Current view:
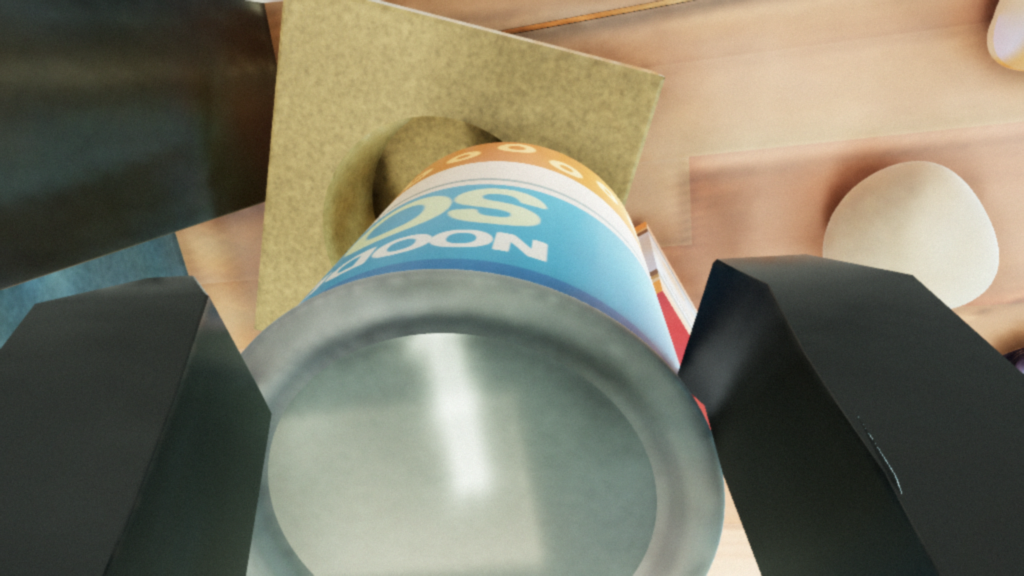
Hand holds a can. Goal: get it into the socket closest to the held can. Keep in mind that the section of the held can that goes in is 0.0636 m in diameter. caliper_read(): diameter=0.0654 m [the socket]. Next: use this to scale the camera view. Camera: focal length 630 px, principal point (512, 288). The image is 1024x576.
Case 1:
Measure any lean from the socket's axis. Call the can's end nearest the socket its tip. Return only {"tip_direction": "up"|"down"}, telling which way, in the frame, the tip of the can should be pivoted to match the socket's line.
{"tip_direction": "down"}
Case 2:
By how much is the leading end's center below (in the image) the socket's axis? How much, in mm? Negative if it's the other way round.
2.3
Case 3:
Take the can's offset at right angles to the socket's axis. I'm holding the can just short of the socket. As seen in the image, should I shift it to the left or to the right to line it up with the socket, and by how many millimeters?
To the left, 23.6 mm
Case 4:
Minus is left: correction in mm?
-23.6 mm
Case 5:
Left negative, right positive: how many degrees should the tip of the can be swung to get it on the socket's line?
4°
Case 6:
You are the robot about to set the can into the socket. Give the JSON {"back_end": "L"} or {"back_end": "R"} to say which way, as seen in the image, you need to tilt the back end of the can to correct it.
{"back_end": "L"}
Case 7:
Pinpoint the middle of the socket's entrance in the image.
(435, 238)
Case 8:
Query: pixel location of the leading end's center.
(508, 274)
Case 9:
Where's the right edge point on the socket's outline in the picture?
(553, 243)
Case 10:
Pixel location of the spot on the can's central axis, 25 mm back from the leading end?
(498, 319)
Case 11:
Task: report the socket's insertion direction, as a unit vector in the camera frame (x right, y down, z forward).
[0.15, -0.35, 0.93]
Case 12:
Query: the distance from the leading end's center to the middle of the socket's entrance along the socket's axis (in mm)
20.2
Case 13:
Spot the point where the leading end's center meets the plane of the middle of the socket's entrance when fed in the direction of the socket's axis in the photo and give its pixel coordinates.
(519, 249)
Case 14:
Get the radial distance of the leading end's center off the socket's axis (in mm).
23.7
